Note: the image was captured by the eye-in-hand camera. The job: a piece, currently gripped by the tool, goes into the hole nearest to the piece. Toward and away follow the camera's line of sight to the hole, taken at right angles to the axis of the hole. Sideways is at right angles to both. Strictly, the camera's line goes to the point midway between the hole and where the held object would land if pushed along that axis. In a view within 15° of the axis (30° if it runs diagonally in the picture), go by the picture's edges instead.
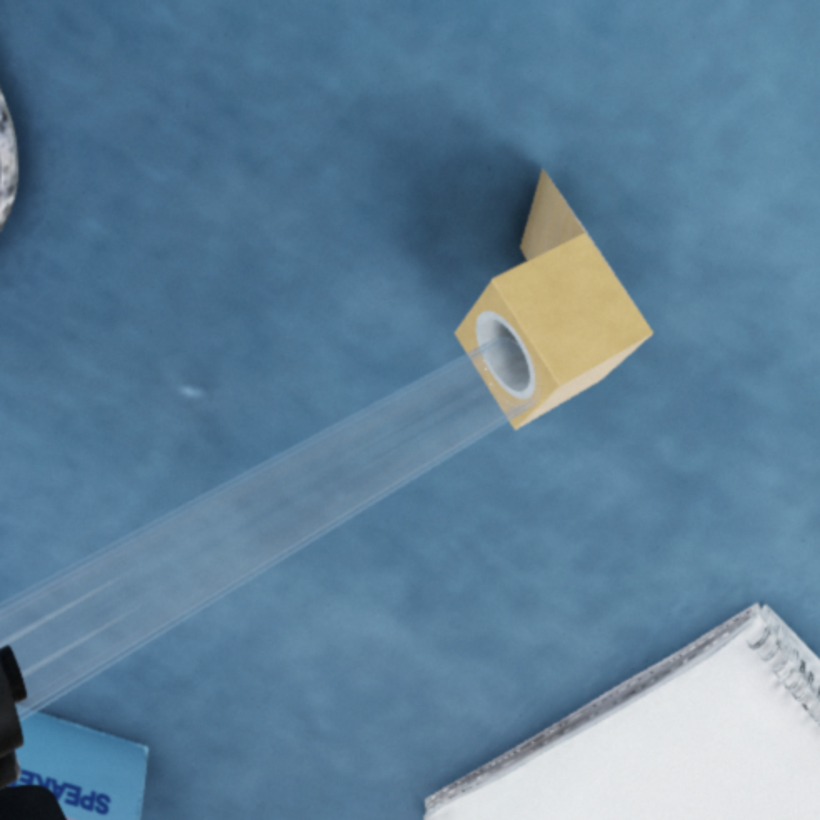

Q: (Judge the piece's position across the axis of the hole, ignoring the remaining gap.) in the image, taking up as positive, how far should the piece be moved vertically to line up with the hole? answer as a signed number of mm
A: +5 mm
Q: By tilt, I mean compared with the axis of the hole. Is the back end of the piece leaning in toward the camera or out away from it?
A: toward
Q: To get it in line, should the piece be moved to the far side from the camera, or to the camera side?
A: To the far side from the camera, 9 mm.
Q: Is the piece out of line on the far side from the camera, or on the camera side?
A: On the camera side, 9 mm.
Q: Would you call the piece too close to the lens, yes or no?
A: Yes
